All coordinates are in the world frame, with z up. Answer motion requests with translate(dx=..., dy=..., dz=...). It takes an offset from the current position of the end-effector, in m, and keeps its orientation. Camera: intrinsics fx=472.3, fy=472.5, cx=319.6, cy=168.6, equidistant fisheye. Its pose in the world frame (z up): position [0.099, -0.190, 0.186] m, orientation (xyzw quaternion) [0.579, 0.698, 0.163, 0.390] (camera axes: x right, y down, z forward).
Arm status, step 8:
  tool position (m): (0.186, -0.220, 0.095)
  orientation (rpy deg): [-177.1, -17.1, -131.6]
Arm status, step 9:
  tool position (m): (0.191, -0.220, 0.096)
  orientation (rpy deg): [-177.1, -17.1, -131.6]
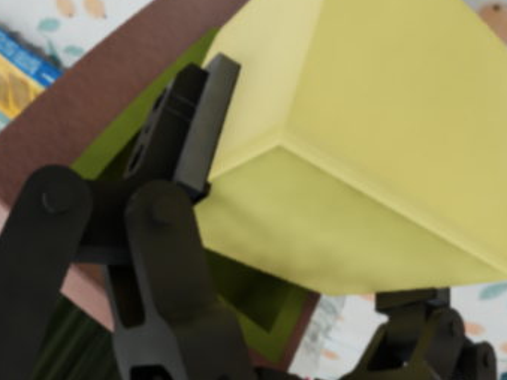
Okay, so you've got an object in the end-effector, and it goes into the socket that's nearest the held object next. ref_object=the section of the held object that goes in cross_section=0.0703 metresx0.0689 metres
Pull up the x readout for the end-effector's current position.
0.191
